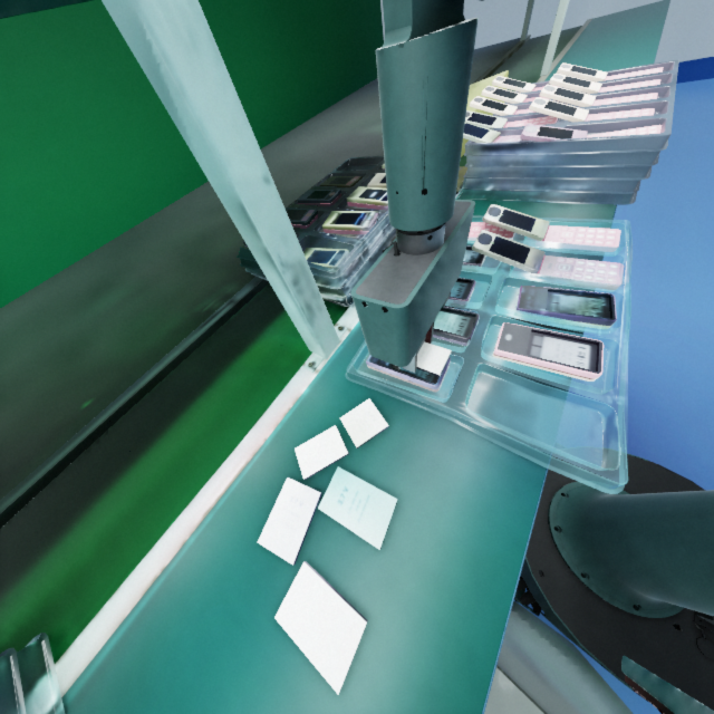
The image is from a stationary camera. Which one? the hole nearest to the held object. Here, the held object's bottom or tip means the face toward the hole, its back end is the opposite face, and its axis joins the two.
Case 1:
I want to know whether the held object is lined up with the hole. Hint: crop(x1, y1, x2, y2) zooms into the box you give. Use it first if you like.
crop(340, 300, 460, 420)
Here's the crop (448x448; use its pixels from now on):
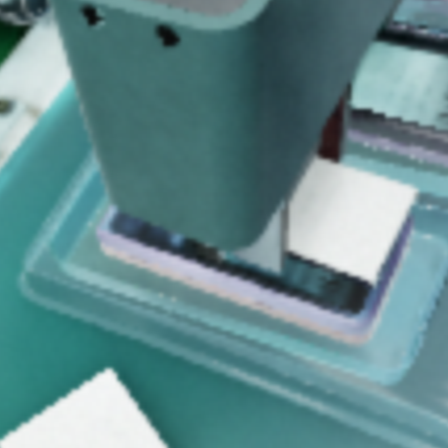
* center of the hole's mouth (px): [287, 232]
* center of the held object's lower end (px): [301, 208]
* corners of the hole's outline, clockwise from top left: [223, 161], [403, 214], [360, 315], [175, 250]
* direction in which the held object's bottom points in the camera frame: [0.20, 0.58, 0.79]
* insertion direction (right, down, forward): [0.23, 0.55, 0.80]
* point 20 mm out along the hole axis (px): [285, 201]
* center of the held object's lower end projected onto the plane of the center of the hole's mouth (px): [301, 222]

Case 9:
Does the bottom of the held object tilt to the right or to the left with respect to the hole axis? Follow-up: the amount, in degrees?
left, 2 deg

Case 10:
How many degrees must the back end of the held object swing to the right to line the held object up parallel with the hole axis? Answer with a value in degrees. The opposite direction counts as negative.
-2

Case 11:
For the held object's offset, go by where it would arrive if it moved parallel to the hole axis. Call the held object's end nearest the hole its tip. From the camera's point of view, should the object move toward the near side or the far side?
Toward the near side.

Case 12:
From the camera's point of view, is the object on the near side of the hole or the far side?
The far side.
